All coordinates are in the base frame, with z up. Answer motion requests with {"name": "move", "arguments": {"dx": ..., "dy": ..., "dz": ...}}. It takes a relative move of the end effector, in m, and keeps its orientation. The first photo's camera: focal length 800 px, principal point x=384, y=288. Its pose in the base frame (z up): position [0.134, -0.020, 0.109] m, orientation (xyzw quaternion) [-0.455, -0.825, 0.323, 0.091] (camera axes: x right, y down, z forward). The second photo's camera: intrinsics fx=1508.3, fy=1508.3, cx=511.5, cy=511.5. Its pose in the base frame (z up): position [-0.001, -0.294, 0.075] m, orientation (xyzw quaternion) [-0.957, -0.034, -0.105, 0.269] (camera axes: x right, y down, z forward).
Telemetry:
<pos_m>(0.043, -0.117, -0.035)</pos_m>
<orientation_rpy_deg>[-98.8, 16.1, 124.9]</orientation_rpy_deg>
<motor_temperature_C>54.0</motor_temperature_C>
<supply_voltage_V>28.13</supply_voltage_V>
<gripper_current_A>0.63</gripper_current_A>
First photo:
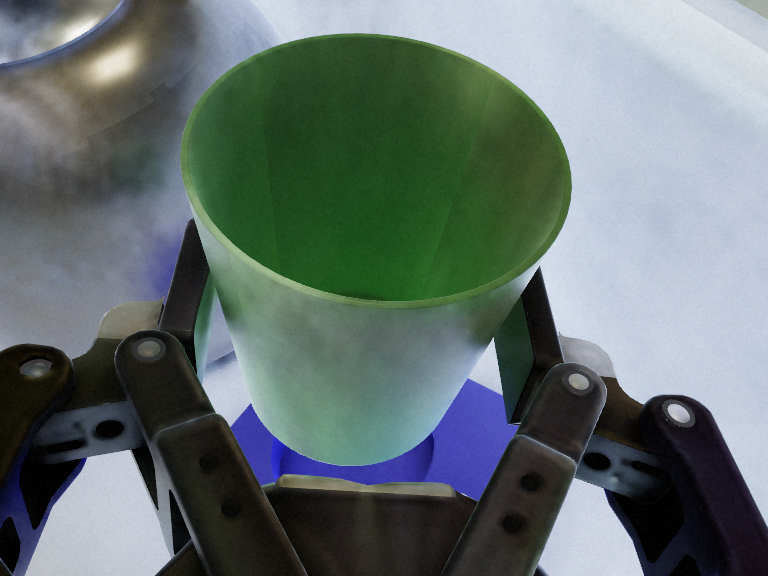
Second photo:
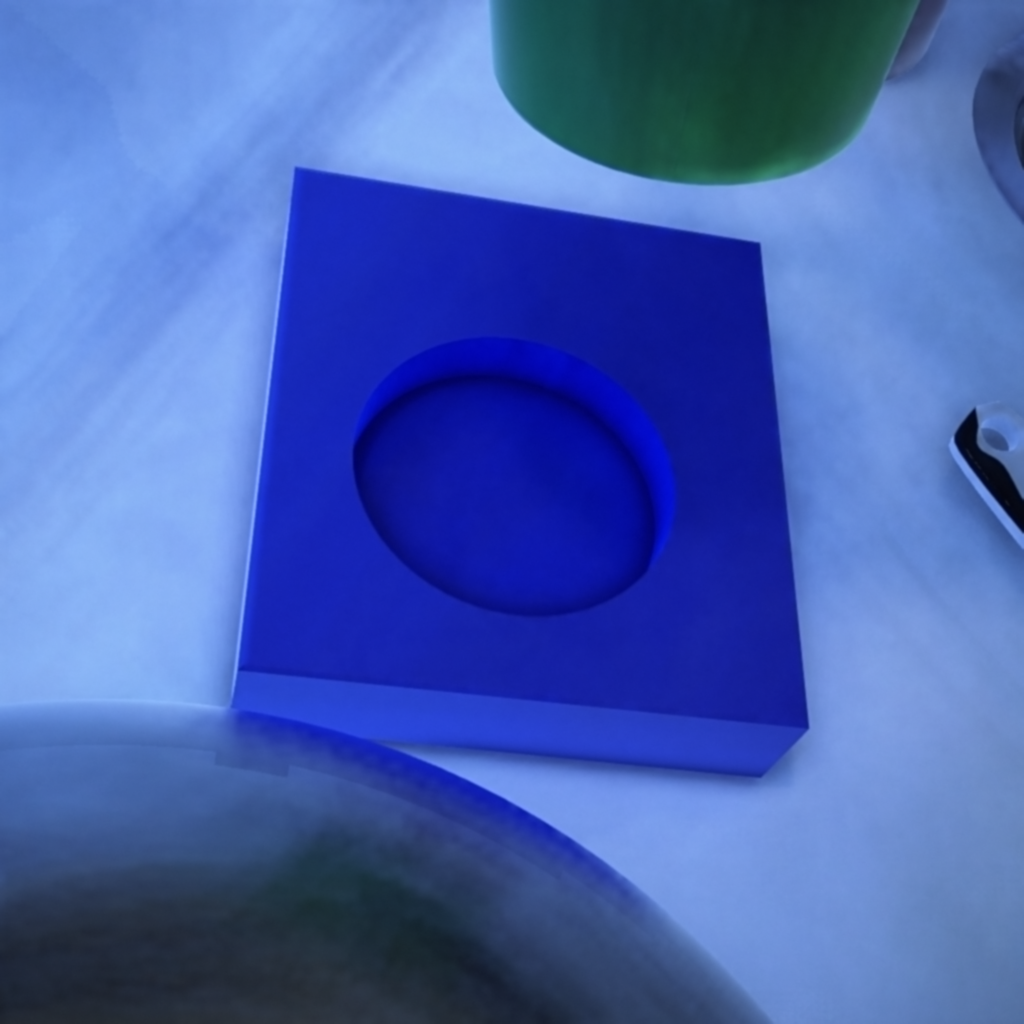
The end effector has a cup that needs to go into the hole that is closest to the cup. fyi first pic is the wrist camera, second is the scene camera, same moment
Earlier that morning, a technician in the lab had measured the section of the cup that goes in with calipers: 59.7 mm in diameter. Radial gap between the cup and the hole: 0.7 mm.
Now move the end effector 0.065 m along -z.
{"name": "move", "arguments": {"dx": 0.000, "dy": 0.000, "dz": -0.065}}
